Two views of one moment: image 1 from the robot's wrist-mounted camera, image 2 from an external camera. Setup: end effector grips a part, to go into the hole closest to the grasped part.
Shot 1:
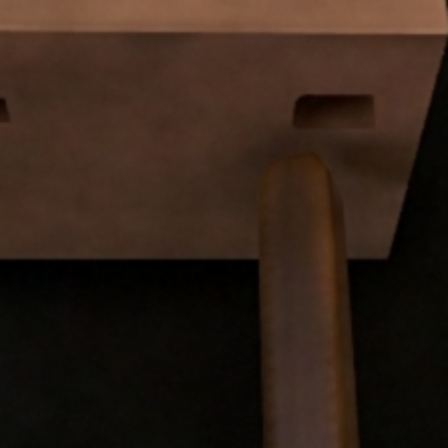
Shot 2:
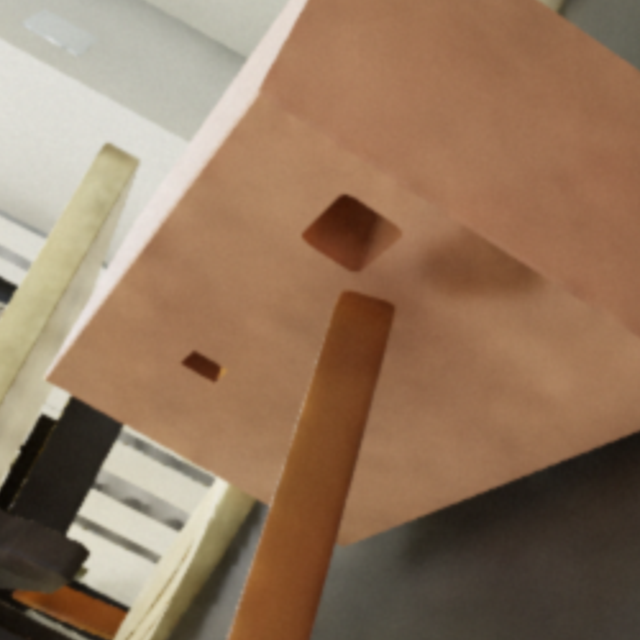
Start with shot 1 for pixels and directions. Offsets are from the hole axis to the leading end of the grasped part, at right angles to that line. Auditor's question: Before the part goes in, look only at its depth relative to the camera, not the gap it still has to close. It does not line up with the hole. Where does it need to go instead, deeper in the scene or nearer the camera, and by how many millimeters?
Nearer the camera, 5.8 mm
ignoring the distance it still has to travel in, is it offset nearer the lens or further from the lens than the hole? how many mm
further from the lens, 5.8 mm
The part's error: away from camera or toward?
Away from the camera.
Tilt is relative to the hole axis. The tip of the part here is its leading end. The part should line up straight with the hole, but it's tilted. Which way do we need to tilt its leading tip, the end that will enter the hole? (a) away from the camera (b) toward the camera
a
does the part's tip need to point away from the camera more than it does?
yes
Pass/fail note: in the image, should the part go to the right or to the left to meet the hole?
To the right
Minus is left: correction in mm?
5.6 mm
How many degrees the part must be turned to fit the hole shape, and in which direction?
22.8° clockwise
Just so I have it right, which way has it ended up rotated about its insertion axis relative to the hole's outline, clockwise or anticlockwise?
Anticlockwise
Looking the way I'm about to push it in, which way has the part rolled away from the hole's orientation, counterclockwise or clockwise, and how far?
Counterclockwise, 22.8°.
